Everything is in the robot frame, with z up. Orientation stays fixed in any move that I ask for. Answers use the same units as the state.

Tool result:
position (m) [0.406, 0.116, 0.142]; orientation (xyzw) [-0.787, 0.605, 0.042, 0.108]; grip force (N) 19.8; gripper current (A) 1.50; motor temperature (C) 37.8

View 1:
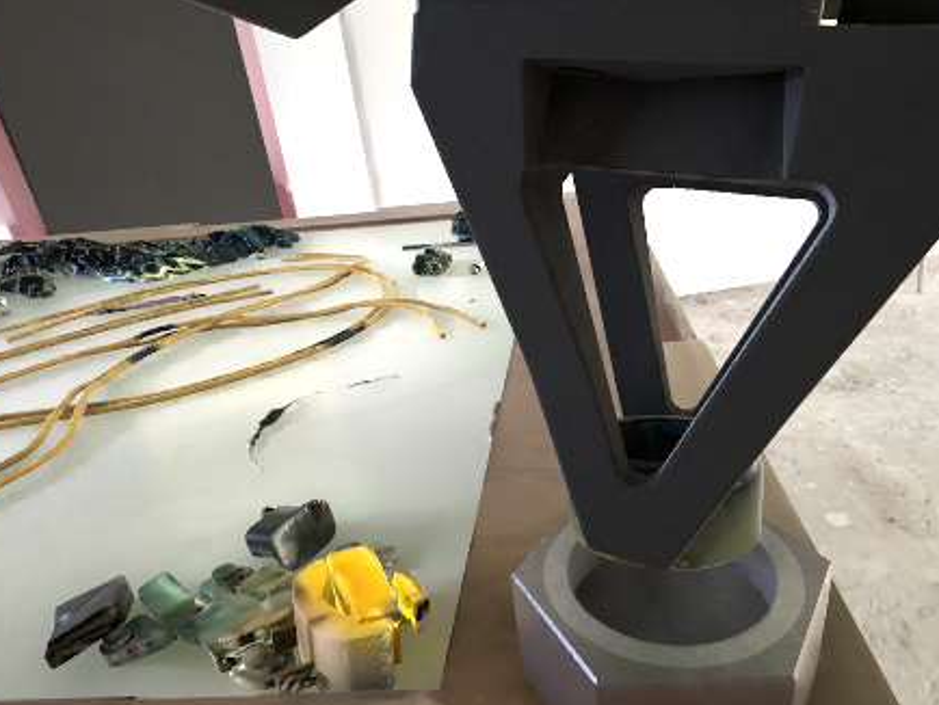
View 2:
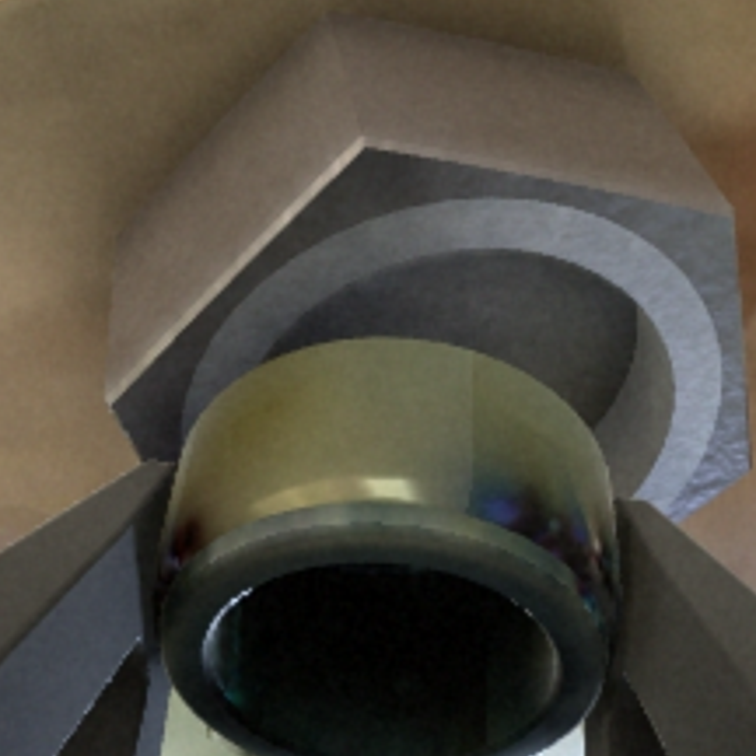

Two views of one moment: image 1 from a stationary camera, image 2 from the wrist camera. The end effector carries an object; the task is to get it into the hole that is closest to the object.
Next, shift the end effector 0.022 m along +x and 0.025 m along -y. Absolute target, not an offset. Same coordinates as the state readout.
[0.428, 0.091, 0.142]
